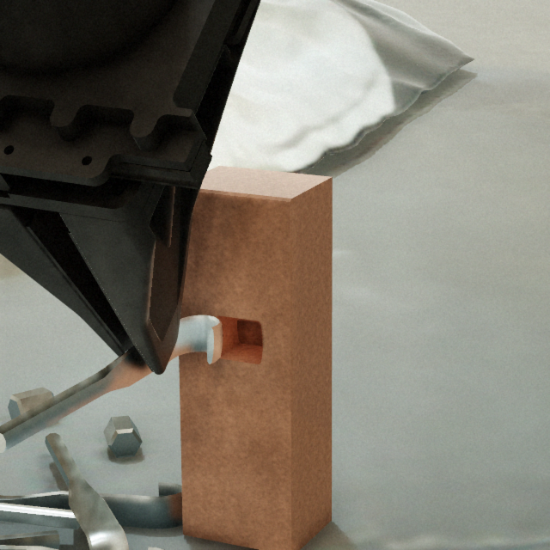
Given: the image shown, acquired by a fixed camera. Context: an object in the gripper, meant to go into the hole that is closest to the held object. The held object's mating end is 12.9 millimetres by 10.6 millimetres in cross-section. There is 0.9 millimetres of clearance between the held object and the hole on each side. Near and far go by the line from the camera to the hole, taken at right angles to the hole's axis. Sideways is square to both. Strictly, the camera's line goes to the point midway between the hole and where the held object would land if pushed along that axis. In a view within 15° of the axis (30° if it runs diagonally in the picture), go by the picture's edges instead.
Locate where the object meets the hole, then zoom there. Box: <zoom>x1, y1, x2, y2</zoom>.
<zoom>130, 250, 320, 440</zoom>
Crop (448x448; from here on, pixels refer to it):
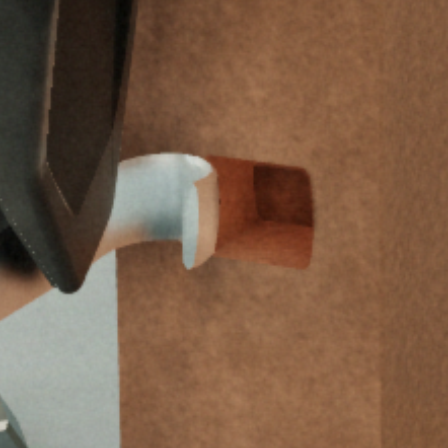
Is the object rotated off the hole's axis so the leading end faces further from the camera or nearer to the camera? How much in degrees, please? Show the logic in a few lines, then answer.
If it were straight, the object would be seen about 33° from end-on
It's seen about 32° from end-on
Its back end leans 33 - 32 = 1° nearer to the camera, so its leading end points further from the camera
Final answer: further, 1°
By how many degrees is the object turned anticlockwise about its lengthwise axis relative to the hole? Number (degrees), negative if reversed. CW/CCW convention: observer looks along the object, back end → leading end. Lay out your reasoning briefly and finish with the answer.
Across its leading end, its midline runs from (190, 239) to (194, 153)
Matched to the hole, that would run from (192, 239) to (192, 153)
So it's rolled about 3° clockwise
Final answer: -3
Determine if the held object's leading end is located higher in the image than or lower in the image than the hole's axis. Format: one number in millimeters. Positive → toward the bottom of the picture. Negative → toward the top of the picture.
-5.5
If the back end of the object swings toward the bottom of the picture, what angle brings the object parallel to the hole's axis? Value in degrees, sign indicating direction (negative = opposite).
1
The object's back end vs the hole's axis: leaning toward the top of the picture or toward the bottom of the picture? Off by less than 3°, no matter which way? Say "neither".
neither
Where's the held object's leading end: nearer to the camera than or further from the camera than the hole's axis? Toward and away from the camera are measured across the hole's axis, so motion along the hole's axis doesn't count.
further
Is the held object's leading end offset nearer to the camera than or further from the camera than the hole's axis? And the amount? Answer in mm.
further, 4.9 mm
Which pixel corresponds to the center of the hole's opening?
(256, 212)
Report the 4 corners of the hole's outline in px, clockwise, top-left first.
(198, 153), (312, 169), (313, 271), (200, 254)
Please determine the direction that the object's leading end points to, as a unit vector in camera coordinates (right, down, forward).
[0.43, -0.23, 0.87]
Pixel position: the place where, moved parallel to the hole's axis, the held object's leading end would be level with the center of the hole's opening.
(200, 191)
